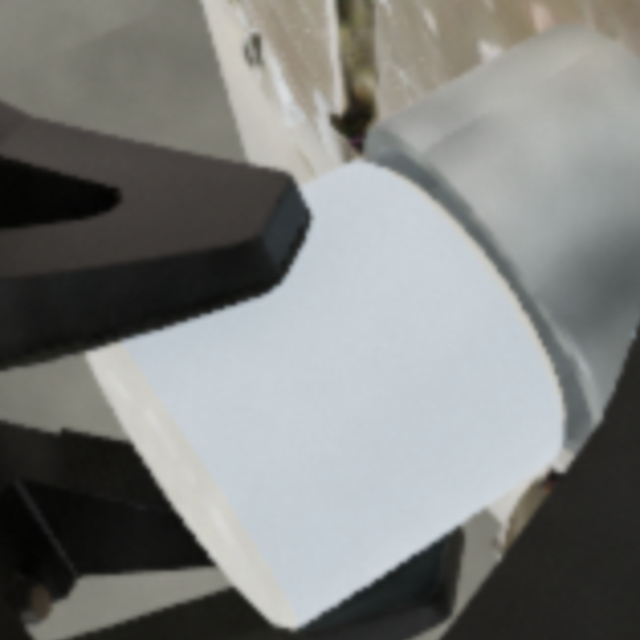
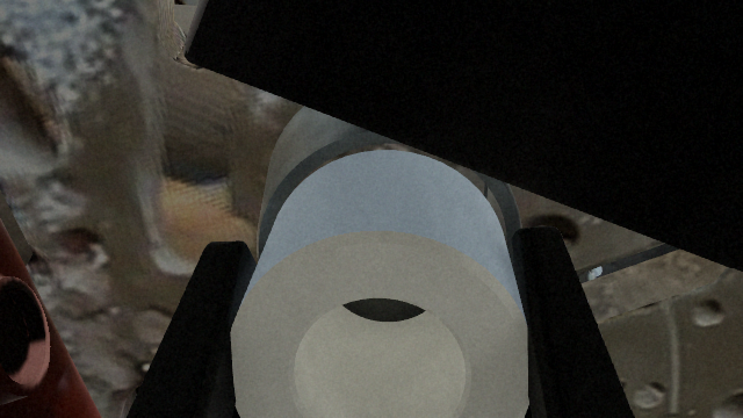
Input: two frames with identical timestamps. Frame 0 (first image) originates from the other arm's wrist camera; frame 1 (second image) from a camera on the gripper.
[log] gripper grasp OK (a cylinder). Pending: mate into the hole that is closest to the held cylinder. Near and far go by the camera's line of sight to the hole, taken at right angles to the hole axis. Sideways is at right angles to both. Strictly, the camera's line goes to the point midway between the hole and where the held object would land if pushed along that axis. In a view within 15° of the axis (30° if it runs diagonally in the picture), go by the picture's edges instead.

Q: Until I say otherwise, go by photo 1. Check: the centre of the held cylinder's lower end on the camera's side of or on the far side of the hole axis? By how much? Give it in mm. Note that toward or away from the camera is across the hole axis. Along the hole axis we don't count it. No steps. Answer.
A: Camera's side, 0.5 mm
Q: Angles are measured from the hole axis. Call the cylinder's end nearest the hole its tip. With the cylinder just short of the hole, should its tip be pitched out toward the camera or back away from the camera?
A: Out toward the camera
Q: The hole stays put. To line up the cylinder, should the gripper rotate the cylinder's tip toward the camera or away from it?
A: Rotate the tip 8° toward the camera.
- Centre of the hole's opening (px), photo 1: (476, 299)
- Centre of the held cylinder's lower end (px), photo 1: (452, 309)
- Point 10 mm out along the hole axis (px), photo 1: (391, 351)
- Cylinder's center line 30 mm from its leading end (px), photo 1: (188, 460)
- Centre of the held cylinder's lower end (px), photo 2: (387, 260)
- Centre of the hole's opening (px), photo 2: (390, 251)
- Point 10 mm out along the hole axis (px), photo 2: (394, 287)
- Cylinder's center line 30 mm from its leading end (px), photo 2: (379, 368)
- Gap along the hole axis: 2.7 mm
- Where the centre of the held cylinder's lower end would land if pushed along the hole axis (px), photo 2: (386, 250)
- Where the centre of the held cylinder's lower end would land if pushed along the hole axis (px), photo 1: (475, 295)
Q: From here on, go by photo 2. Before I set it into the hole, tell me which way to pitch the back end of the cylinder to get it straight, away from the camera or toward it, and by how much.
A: Away from the camera by 7°
